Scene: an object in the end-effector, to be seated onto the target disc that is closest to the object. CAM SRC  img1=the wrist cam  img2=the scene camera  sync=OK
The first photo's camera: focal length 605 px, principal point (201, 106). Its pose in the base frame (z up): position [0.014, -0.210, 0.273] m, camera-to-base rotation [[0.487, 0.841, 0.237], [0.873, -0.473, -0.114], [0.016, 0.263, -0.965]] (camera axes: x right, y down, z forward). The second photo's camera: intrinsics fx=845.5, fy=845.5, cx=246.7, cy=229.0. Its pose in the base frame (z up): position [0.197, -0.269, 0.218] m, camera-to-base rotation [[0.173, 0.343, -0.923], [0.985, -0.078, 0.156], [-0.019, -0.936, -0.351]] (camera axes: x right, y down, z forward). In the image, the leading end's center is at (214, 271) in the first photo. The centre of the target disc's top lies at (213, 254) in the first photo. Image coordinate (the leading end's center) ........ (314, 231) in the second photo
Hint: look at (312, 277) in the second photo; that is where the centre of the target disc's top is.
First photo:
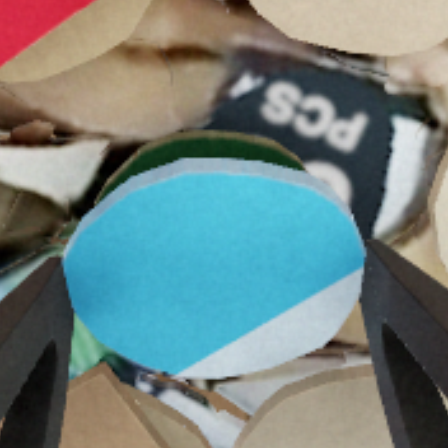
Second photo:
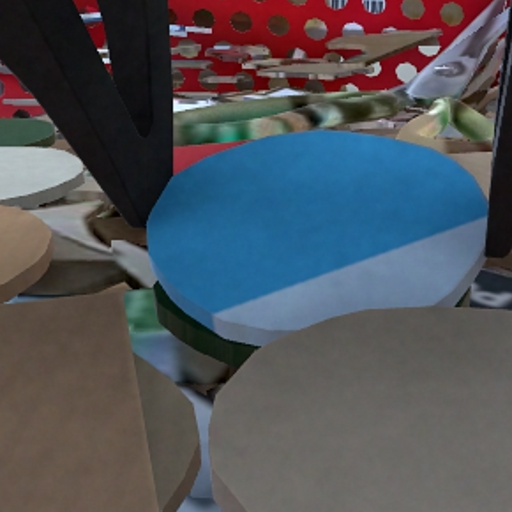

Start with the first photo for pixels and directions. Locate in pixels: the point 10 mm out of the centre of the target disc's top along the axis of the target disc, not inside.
(215, 280)

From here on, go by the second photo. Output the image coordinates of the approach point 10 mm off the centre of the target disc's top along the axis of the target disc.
(312, 222)

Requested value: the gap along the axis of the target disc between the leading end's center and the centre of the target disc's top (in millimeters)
8.1

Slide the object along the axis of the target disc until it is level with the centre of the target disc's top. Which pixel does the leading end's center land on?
(313, 276)

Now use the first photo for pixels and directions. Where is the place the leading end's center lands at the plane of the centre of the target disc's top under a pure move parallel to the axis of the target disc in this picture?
(213, 251)

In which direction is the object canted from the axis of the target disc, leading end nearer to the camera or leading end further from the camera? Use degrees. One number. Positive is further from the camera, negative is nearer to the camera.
-16

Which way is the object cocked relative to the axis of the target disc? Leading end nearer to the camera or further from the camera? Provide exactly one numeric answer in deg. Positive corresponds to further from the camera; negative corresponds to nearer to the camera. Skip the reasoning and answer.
-16

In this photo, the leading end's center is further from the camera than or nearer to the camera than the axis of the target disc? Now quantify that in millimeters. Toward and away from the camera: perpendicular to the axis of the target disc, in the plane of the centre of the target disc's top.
0.7 mm nearer

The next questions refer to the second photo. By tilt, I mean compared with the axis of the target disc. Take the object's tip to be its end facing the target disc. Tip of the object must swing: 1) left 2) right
1
